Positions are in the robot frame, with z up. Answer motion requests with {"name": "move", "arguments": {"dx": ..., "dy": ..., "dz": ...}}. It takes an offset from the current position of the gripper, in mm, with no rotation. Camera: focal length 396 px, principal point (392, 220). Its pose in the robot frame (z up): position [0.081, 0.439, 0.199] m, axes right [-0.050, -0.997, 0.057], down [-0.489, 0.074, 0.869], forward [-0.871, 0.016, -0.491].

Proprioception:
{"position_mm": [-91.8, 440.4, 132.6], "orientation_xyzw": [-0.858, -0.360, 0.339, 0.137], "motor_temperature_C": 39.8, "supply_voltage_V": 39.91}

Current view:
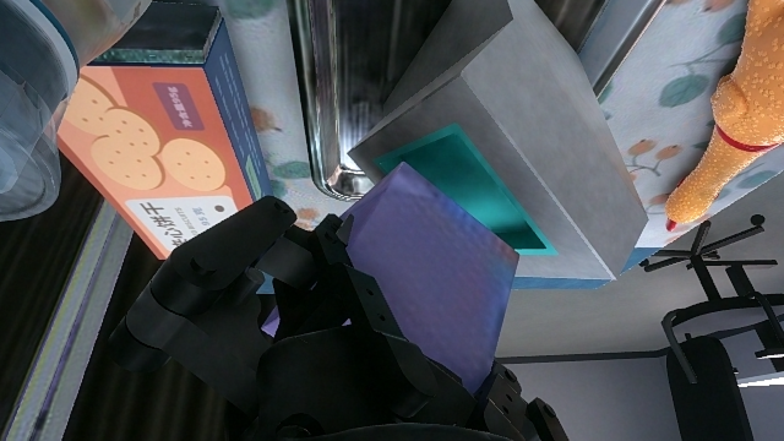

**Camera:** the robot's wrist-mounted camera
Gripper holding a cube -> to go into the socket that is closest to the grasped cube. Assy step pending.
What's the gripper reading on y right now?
440.4 mm
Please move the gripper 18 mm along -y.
{"name": "move", "arguments": {"dx": 0.0, "dy": -18.0, "dz": 0.0}}
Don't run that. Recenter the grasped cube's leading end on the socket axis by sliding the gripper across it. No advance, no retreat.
{"name": "move", "arguments": {"dx": 3.4, "dy": -3.2, "dz": 2.7}}
